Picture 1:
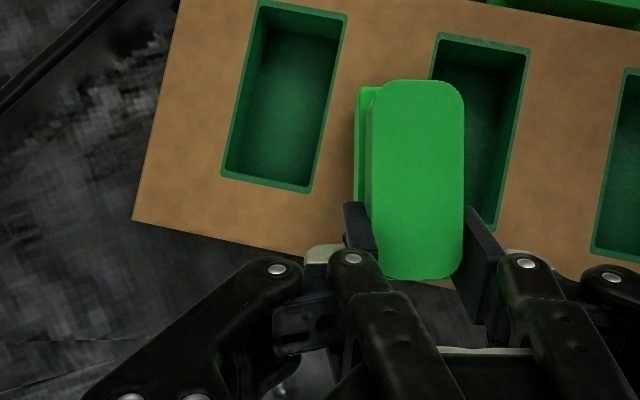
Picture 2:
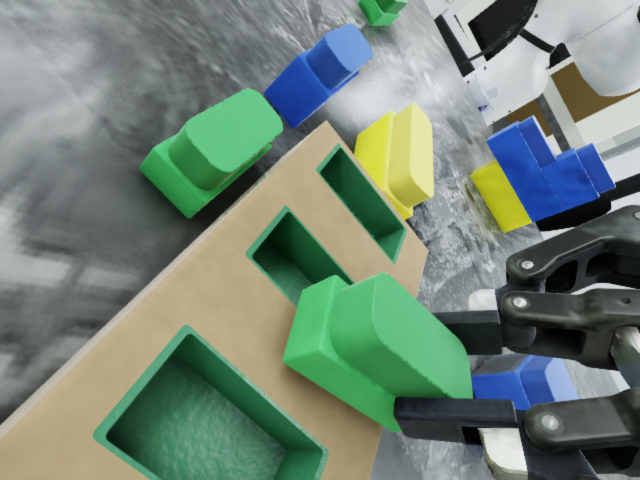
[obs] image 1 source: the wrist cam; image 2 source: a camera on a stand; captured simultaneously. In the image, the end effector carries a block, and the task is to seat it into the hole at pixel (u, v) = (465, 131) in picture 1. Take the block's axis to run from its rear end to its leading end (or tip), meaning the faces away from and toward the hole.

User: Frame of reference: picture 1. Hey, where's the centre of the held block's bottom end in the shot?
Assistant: (397, 186)
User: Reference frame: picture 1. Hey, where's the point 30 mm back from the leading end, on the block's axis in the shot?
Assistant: (414, 180)
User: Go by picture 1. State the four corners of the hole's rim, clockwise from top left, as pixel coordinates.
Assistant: (439, 38), (527, 54), (493, 226), (404, 207)
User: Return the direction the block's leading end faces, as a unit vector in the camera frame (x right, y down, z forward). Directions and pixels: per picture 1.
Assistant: [-0.03, 0.03, 1.00]
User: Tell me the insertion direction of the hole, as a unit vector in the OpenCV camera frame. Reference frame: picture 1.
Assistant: [0.05, 0.05, 1.00]
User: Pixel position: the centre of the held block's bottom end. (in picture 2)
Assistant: (348, 362)
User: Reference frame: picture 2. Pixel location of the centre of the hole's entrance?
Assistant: (321, 285)
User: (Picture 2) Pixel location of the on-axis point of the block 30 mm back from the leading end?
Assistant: (413, 345)
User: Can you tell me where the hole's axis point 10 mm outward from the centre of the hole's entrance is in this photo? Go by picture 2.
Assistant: (337, 279)
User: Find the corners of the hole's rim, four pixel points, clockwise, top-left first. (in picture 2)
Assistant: (288, 210), (375, 308), (355, 364), (250, 256)
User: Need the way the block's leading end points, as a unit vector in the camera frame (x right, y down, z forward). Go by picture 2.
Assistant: [-0.70, 0.40, 0.59]
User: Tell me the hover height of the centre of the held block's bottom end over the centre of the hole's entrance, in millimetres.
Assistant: 4.0 mm
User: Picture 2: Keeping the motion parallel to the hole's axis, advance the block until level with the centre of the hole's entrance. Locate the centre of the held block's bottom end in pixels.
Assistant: (341, 363)
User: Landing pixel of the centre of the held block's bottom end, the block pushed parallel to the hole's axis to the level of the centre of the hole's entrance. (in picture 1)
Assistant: (396, 187)
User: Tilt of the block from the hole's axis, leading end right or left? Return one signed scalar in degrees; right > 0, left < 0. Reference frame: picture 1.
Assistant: -4
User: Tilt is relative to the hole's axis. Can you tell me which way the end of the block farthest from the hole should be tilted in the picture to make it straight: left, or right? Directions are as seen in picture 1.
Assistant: Left
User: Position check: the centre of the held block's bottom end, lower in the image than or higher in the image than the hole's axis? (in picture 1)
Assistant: Lower
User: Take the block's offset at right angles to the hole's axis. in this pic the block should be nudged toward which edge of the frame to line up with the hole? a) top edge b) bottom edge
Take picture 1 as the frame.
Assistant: a
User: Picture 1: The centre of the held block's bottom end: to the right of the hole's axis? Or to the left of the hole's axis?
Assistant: Left
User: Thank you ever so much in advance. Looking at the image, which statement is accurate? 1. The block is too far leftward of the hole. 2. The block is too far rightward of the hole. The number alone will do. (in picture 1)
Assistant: 1
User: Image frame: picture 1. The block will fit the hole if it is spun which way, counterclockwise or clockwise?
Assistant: clockwise
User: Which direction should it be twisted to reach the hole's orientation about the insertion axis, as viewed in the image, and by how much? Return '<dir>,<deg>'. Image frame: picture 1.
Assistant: clockwise,11
